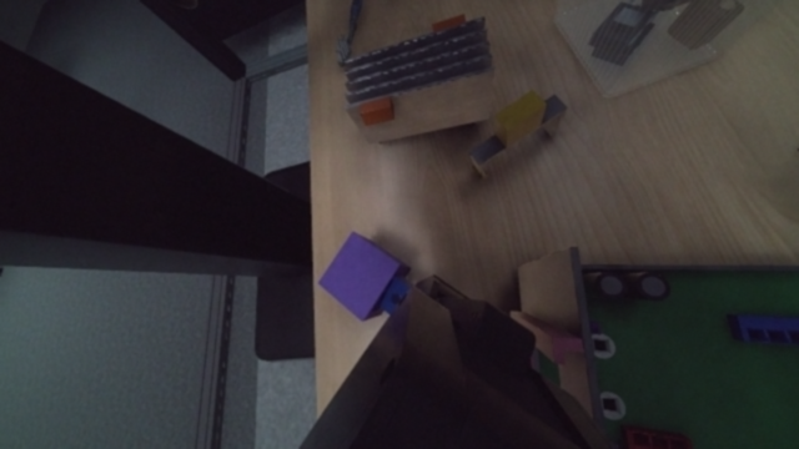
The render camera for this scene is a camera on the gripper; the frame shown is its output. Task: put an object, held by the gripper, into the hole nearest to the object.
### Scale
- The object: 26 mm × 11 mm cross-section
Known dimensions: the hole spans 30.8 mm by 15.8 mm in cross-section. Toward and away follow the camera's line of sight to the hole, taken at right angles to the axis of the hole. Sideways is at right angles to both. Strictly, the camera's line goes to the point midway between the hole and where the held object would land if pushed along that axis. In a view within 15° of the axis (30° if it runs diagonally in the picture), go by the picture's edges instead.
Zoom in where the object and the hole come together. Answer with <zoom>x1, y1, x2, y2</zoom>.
<zoom>310, 220, 440, 350</zoom>
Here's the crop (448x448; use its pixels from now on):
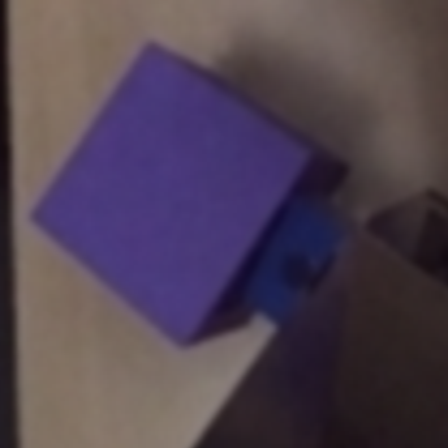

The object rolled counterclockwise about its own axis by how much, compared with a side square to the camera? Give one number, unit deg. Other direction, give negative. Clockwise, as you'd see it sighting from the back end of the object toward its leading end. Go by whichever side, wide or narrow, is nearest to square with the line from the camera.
26

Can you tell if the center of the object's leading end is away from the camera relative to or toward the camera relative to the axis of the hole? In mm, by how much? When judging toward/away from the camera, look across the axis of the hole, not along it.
Can't tell exactly from this view: probably between 12.0 mm toward and 5.0 mm away. I'd look again from closer, or from another side.

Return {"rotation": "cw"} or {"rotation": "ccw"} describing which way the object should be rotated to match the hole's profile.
{"rotation": "cw"}

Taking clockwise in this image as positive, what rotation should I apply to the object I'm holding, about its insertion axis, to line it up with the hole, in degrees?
+14°

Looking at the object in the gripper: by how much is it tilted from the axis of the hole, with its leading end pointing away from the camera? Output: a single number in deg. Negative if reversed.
14

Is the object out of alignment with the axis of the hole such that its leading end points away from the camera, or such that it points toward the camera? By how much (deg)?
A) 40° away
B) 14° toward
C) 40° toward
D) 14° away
D
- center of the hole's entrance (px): (266, 252)
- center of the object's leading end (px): (283, 243)
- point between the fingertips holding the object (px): (373, 333)
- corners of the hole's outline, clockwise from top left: (294, 191), (314, 194), (239, 308), (213, 315)
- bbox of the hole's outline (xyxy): [213, 191, 314, 315]
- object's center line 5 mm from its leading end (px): (299, 257)
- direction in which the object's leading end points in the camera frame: [-0.69, -0.44, 0.57]
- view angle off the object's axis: 63°
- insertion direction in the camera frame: [-0.79, -0.50, 0.35]
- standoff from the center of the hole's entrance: 2.0 mm
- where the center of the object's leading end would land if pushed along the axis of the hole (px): (276, 238)
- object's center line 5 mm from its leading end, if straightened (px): (301, 257)
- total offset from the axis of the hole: 3.7 mm
